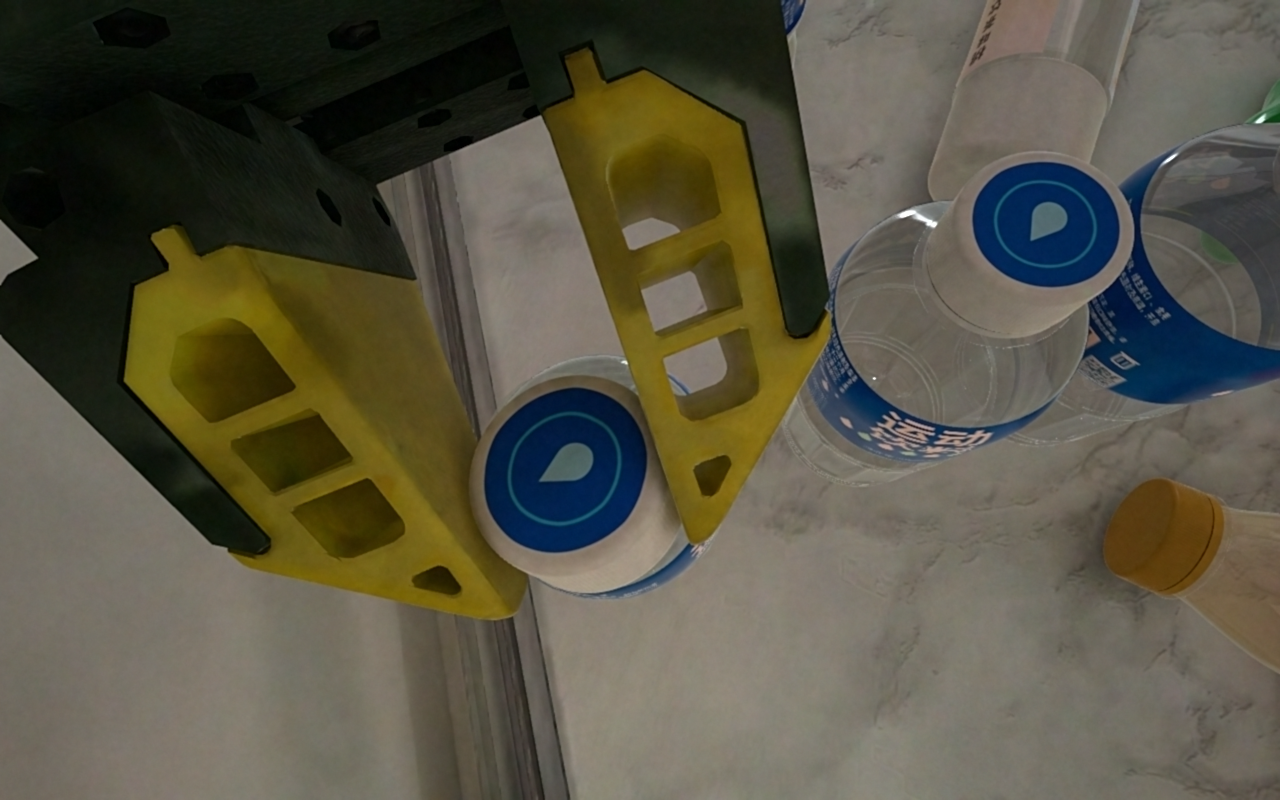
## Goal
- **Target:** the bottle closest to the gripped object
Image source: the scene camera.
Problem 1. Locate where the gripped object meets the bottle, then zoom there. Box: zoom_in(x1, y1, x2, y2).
zoom_in(340, 270, 780, 710)
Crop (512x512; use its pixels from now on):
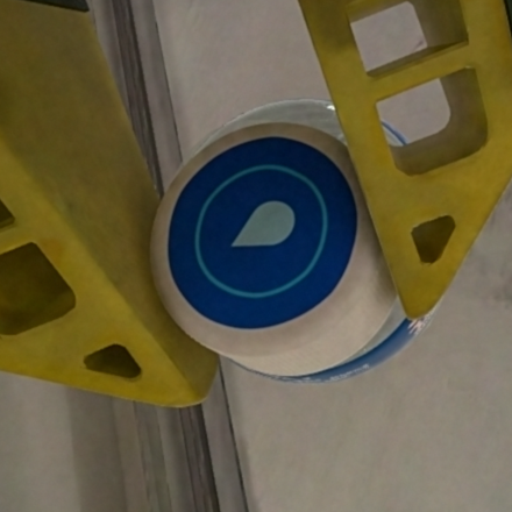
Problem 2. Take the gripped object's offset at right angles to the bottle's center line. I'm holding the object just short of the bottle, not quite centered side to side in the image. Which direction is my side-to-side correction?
Leftward.
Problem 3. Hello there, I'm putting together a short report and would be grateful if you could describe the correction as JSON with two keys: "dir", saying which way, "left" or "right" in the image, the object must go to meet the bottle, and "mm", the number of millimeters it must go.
{"dir": "left", "mm": 9.3}
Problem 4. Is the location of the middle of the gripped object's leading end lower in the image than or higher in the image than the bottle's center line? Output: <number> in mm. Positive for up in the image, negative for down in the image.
-10.7
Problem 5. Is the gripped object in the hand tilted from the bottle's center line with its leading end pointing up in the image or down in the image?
down
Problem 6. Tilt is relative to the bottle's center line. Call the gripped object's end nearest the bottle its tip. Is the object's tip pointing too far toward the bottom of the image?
Yes
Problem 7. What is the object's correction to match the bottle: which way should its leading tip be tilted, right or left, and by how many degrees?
Left, 6 degrees
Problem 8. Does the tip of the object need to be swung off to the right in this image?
No.
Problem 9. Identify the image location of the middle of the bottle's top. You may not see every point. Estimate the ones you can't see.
(248, 199)
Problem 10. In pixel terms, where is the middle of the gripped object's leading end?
(295, 262)
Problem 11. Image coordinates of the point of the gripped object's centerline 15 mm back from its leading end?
(261, 229)
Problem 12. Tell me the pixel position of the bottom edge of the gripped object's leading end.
(286, 376)
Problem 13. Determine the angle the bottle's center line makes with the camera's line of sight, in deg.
17°
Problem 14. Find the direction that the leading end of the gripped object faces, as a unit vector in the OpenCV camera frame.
[0.22, 0.40, 0.89]
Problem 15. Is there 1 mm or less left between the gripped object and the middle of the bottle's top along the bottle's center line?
no
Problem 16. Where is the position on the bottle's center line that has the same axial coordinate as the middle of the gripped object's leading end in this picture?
(233, 188)
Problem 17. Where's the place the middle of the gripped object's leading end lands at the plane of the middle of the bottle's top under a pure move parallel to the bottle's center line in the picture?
(306, 267)
